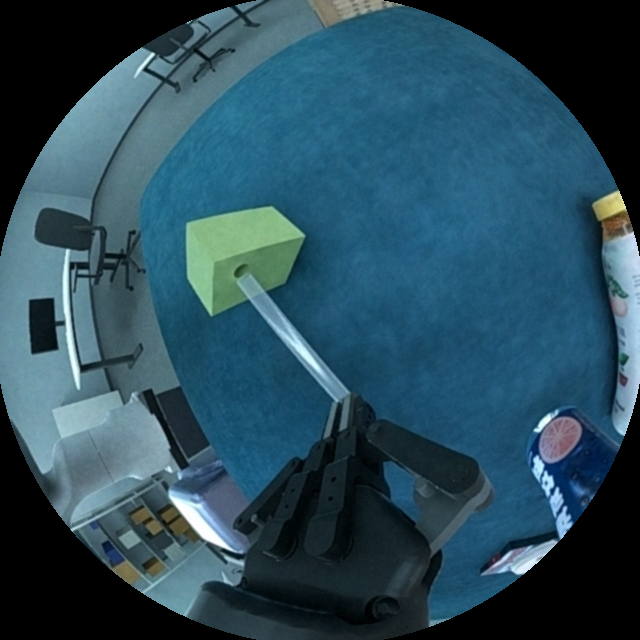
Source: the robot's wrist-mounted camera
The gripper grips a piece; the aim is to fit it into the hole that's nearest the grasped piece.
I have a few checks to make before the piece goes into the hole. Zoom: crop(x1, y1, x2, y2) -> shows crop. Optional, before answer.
crop(200, 240, 300, 340)
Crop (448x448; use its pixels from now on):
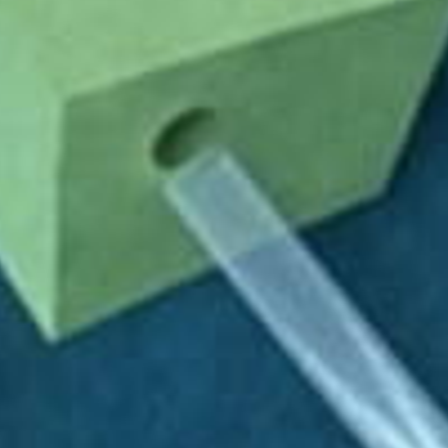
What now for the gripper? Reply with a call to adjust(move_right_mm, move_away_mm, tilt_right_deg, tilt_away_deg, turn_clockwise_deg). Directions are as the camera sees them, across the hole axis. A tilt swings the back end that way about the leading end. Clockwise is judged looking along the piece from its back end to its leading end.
adjust(2.0, -3.3, 1, -14, 0)
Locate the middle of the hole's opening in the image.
(186, 138)
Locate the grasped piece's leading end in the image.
(194, 170)
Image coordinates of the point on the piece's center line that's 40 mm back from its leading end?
(363, 380)
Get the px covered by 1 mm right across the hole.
6.9
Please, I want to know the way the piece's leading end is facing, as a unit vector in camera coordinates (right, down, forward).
[-0.64, -0.77, -0.03]
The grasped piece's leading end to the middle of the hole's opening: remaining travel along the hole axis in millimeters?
3.1 mm
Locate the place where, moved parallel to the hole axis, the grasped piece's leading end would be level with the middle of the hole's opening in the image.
(183, 156)
